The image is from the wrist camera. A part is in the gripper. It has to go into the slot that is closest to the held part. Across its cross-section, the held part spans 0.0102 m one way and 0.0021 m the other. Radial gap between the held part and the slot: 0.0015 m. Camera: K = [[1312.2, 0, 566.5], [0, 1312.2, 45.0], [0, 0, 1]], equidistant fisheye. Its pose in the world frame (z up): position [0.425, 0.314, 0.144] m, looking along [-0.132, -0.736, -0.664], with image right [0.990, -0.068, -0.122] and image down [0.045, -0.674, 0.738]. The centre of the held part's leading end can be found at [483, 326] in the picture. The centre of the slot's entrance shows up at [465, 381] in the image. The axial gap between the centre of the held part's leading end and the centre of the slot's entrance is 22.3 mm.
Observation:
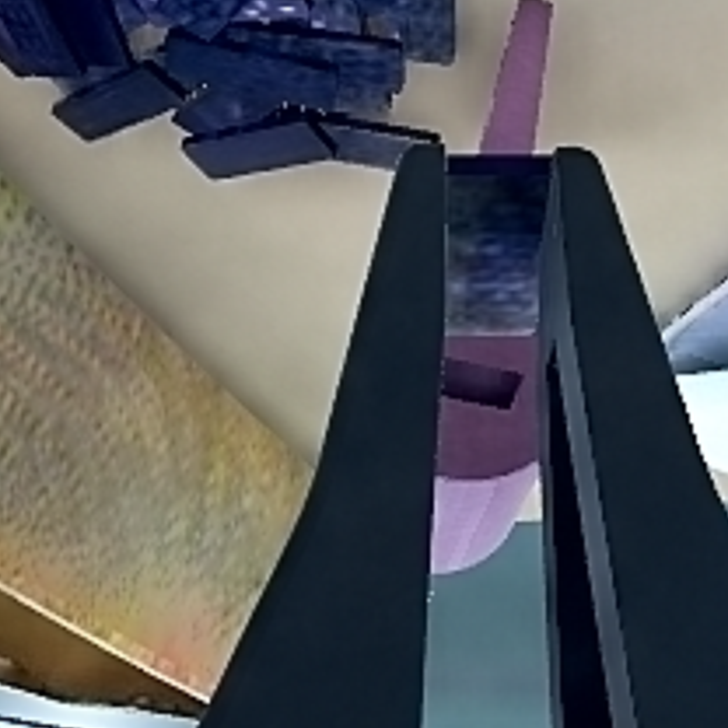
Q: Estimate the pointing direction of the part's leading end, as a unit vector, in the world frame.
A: [-0.16, -0.99, 0.00]

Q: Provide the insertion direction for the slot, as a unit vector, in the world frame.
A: [-0.27, -0.96, 0.00]

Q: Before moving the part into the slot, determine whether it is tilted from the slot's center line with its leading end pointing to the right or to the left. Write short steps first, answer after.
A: Leading end at [483, 326]
20 mm back along its center line: [493, 216]
If it were straight, that would be at [518, 220]
The difference has a component of 25.5 px to the left
At about 11.5 px/mm, that's 25.5 / 11.5 = 2.2 mm
Its tail end leans asin(2.2 / 20) = 6° that way, so its leading end points to the right
=> right

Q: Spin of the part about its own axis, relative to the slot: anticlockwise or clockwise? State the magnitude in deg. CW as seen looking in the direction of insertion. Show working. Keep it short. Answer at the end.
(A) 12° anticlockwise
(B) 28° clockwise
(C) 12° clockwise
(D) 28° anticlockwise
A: Across its leading end, its midline runs from [431, 327] to [534, 325]
Matched to the slot, that would run from [432, 318] to [533, 334]
So it's rolled about 12° anticlockwise
=> A

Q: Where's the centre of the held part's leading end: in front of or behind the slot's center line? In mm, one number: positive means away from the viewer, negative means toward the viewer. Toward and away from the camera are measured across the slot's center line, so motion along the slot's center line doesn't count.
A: -4.7

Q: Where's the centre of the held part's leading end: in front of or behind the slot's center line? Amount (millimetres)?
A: in front, 4.7 mm
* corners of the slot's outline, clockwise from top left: [414, 350], [524, 374], [518, 412], [406, 388]
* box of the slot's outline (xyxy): [406, 350, 524, 412]
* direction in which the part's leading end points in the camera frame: [-0.10, 0.65, 0.75]
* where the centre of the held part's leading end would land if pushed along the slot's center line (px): [453, 415]
